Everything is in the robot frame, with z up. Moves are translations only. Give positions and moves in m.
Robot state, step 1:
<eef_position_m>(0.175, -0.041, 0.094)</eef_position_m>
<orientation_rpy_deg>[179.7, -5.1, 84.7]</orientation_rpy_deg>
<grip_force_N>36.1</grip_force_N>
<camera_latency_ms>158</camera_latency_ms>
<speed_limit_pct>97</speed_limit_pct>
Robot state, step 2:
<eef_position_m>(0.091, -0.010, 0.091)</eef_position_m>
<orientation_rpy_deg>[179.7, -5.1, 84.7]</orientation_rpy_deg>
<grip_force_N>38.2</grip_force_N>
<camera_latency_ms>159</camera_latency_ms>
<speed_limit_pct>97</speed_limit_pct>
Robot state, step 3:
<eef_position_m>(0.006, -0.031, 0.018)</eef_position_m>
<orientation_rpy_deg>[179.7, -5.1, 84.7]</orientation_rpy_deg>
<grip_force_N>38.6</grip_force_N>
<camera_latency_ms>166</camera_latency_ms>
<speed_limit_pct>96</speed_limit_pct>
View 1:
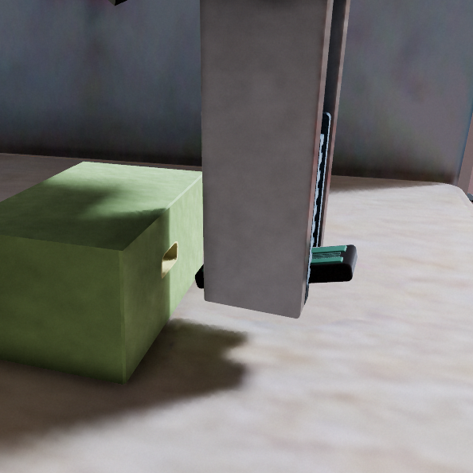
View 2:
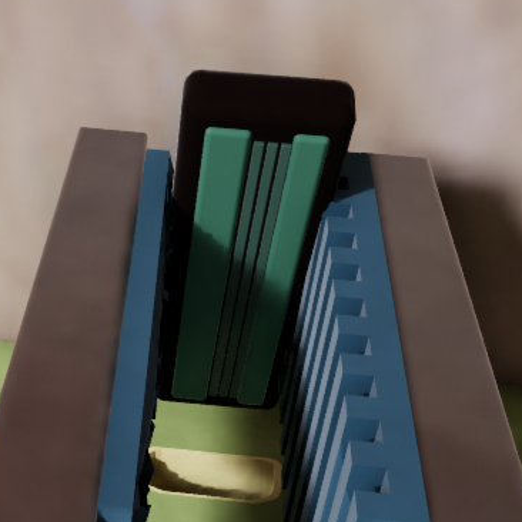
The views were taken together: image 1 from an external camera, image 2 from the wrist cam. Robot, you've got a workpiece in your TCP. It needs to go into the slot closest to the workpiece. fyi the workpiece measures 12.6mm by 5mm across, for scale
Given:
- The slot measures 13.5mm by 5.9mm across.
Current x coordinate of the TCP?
0.006

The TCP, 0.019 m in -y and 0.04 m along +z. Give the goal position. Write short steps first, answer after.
Now at (0.006, -0.031, 0.018)
Move by (0.000, -0.019, 0.040)
x: 0.006 + 0.000 = 0.006
y: -0.031 - 0.019 = -0.050
z: 0.018 + 0.040 = 0.058
Final answer: (0.006, -0.050, 0.058)

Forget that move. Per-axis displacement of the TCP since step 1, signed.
(-0.169, 0.010, -0.076)
